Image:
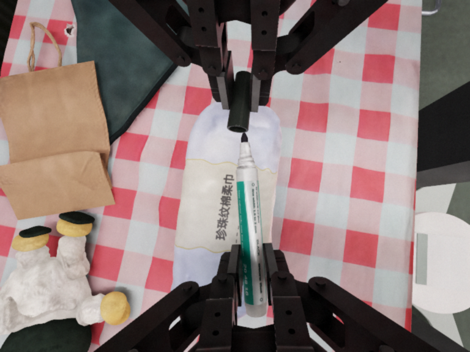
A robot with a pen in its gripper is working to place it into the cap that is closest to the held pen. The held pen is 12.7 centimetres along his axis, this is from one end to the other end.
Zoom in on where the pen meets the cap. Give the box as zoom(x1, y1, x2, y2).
zoom(190, 90, 290, 190)
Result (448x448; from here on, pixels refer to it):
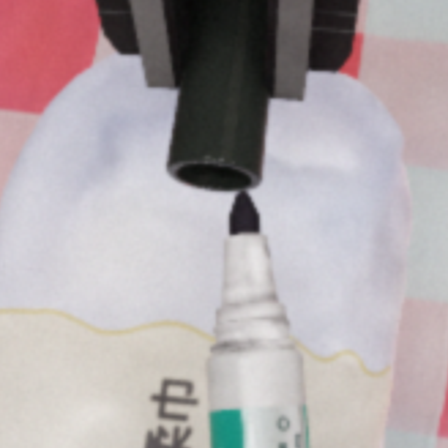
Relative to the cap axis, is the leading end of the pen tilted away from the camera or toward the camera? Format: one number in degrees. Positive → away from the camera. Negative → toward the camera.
-3
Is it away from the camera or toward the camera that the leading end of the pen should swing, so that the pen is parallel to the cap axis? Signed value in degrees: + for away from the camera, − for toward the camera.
3
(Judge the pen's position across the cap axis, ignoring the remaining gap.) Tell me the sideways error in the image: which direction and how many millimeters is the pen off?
Right, 5.0 mm
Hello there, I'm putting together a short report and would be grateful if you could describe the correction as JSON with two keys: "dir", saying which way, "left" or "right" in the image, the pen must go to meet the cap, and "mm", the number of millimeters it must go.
{"dir": "left", "mm": 5.0}
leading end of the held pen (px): [242, 192]
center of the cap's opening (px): [213, 177]
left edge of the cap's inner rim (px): [176, 172]
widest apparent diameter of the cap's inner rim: 76 px
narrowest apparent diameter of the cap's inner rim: 23 px
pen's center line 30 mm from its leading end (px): [255, 375]
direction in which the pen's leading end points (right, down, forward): [-0.07, -1.00, 0.06]
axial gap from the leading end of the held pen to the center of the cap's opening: 3.6 mm
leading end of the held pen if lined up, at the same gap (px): [211, 197]
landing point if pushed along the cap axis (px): [244, 171]
